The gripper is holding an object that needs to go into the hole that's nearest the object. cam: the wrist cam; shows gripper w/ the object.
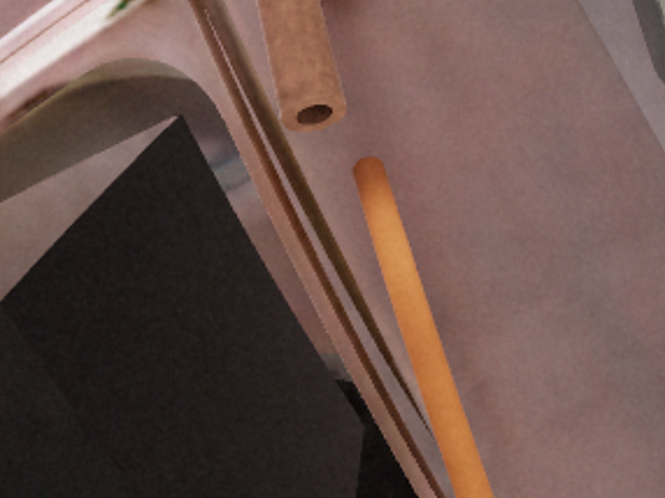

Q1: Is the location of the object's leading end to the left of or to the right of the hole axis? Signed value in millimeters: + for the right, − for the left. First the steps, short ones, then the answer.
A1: Leading end at (365, 162), hole at (314, 114)
Gap along the axis ≈ 7.9 mm
Pushed straight in, it lands at (357, 130)
Its miss has a component of 37.7 px to the right
Scale that way ≈ 4.7 px/mm
Offset = 37.7 / 4.7 = 8.0 mm
Answer: 8.0

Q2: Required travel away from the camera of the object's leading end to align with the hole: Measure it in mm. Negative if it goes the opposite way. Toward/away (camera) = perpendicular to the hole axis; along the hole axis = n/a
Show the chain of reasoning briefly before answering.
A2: Leading end at (365, 162), hole at (314, 114)
Gap along the axis ≈ 7.9 mm
Pushed straight in, it lands at (357, 130)
Its miss has a component of 25.9 px further from the camera
Scale that way ≈ 2.25 px/mm
Offset = 25.9 / 2.25 = 11.5 mm
Answer: -11.5
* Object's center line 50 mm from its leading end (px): (436, 385)
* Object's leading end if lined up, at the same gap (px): (322, 148)
